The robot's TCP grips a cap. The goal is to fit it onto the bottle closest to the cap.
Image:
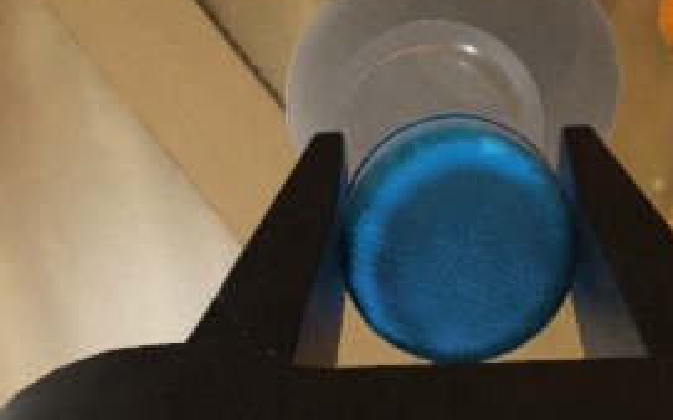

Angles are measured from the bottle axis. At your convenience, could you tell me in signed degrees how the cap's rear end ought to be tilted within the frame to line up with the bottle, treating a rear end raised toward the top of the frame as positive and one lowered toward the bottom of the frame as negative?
-6°
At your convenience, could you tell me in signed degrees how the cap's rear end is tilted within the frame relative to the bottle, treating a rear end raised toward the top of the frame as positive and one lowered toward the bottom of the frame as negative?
+6°
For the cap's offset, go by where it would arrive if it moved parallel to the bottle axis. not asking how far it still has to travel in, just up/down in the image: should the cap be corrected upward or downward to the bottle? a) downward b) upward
b
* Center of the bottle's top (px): (424, 141)
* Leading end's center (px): (454, 224)
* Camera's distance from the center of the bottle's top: 16.2 cm
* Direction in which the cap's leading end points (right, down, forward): [-0.04, -0.07, 1.00]
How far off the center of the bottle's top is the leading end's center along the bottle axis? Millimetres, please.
Unclear when looking along the axis: about 0 to 15 mm. A side view would help.
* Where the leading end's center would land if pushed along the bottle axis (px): (455, 216)
